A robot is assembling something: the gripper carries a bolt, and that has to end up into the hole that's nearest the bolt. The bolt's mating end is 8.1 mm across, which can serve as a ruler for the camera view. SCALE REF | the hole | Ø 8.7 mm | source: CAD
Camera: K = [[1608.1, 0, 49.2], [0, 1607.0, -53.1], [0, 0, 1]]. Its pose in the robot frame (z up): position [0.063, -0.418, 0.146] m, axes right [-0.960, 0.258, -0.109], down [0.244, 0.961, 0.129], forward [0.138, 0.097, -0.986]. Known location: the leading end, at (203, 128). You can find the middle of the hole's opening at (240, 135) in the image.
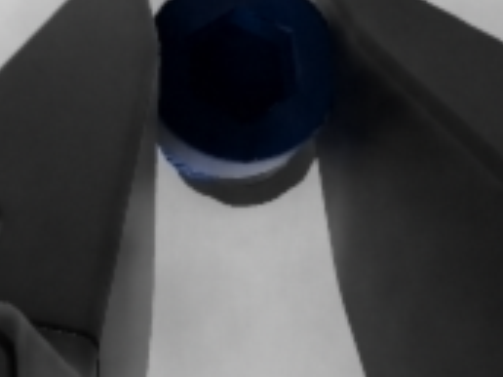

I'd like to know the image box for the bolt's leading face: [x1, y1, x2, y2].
[152, 77, 254, 179]

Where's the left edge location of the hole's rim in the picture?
(187, 134)

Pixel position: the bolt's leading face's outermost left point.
(152, 126)

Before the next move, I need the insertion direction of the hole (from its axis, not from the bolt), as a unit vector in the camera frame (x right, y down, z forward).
[0.11, -0.13, 0.99]

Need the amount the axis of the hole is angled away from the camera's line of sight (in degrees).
14.1°

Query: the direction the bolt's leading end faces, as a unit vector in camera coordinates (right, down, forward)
[0.01, 0.26, 0.97]

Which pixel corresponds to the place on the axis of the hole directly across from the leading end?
(241, 146)

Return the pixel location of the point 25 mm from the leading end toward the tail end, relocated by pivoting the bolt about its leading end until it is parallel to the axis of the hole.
(197, 219)

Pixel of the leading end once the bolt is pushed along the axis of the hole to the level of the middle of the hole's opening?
(204, 118)

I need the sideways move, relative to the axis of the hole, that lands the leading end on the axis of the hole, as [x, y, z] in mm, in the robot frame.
[-2.6, 2.1, 0.0]

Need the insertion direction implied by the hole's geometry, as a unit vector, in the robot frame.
[0.00, 0.00, -1.00]

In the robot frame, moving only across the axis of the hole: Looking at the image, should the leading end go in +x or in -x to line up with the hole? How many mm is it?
-x, 2.6 mm

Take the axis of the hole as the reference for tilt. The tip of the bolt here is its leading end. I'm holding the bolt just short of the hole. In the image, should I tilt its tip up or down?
Up

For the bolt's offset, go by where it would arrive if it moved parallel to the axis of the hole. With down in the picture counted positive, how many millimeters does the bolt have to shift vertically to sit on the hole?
1.4 mm

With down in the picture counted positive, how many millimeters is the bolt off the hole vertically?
-1.4 mm

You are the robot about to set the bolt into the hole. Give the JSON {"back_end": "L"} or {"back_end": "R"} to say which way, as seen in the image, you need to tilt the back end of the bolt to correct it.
{"back_end": "L"}

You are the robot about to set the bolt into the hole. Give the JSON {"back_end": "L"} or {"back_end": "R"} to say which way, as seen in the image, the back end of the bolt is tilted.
{"back_end": "R"}
